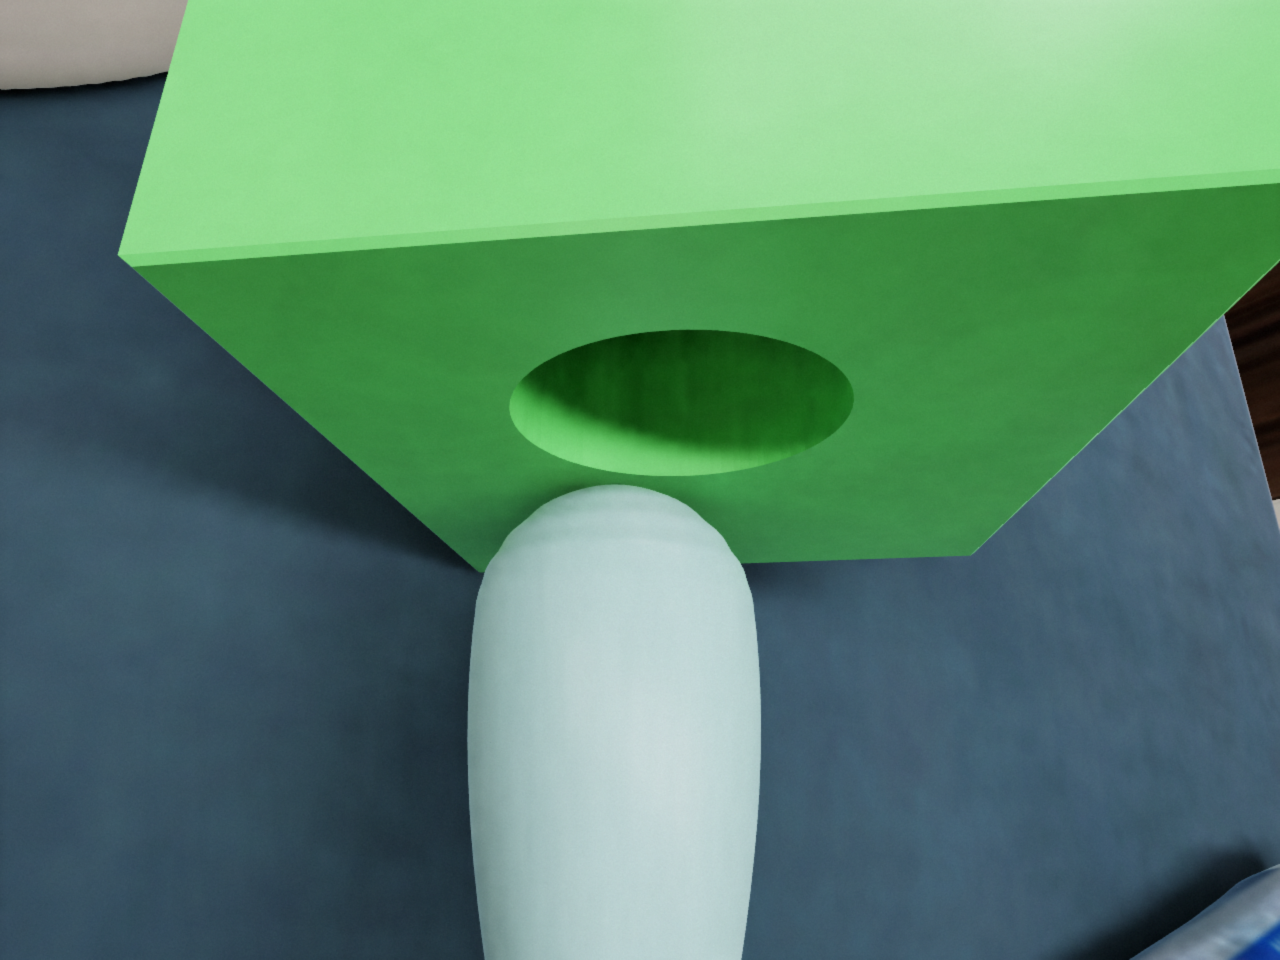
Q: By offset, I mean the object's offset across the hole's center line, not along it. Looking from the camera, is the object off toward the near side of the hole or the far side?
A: Far side
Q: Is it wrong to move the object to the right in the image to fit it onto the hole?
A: No
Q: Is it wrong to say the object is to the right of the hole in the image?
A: Yes
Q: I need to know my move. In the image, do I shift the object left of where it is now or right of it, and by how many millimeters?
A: Right of it, 7.1 mm
